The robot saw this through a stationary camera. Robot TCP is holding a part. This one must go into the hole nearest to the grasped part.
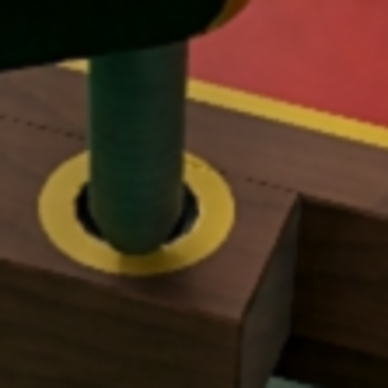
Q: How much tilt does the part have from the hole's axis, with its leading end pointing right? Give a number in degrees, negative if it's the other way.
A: 0
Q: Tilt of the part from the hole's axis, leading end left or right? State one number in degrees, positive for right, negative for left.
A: 0
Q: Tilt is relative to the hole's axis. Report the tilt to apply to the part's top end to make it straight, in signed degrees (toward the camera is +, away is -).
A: -5°
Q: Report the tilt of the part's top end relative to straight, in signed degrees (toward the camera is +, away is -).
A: +5°
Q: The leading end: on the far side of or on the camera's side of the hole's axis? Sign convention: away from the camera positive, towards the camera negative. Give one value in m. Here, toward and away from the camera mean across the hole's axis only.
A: -0.0038
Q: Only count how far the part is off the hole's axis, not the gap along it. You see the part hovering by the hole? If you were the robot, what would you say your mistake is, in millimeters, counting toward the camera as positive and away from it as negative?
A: +3.8 mm
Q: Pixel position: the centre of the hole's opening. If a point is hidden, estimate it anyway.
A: [137, 206]
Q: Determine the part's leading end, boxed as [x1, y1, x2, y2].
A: [97, 206, 173, 263]
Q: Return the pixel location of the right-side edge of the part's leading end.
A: [173, 235]
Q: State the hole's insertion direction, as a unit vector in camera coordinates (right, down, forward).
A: [-0.13, 0.71, 0.69]
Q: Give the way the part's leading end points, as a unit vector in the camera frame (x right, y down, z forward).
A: [-0.14, 0.64, 0.76]
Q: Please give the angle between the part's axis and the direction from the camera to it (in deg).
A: 41
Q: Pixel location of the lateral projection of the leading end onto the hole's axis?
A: [137, 196]
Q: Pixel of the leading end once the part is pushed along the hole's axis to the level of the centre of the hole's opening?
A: [135, 245]
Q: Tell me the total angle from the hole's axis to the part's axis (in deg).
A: 5
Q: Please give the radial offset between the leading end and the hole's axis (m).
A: 0.0038
